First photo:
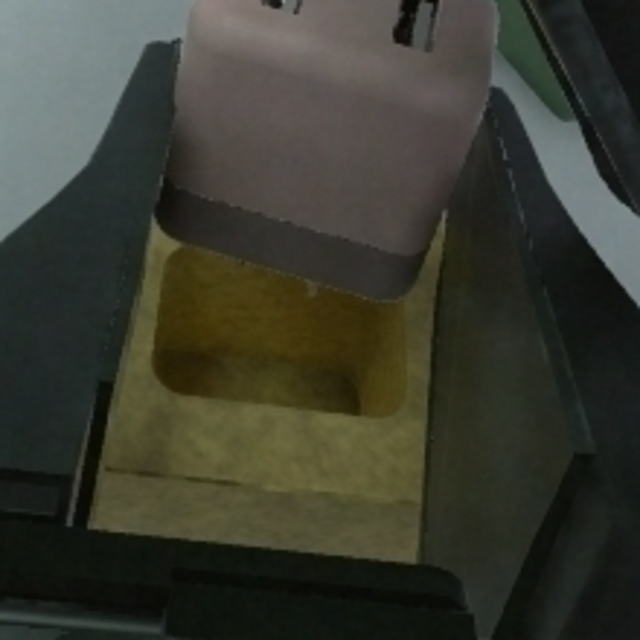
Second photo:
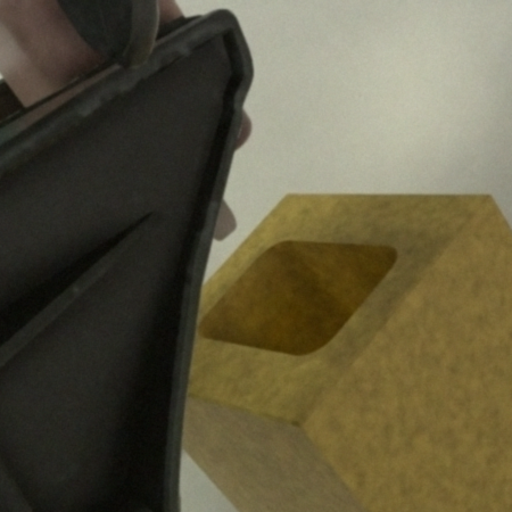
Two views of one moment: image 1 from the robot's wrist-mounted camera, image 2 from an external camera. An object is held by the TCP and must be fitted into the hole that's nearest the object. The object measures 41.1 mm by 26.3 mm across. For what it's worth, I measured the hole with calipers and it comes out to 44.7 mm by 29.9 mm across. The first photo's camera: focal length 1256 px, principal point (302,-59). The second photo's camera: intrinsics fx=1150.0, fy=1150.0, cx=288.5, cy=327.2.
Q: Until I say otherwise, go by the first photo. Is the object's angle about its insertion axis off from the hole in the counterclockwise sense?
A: No.
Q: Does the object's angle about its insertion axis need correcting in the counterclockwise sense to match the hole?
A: Yes.
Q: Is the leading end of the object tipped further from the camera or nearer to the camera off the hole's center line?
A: nearer
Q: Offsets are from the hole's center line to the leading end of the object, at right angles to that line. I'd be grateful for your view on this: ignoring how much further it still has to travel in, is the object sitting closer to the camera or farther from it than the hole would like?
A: closer
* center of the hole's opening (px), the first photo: (282,327)
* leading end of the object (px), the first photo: (275,275)
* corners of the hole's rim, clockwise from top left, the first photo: (166,240), (402,272), (409,422), (147,390)
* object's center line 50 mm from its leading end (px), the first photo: (336,58)
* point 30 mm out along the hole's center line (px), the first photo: (316,227)
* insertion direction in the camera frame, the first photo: [-0.19, 0.74, 0.65]
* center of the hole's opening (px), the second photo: (292,293)
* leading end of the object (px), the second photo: (214,230)
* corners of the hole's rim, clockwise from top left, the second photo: (273,239), (409,247), (315,359), (187,334)
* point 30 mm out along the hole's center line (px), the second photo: (208,180)
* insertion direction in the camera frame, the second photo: [0.53, 0.70, 0.47]
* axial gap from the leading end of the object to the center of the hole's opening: 19.8 mm
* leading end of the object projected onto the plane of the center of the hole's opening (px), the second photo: (269,302)
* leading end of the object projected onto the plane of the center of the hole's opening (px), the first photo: (255,339)
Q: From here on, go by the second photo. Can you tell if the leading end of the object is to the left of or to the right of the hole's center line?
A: left
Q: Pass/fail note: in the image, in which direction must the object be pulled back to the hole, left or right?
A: Right
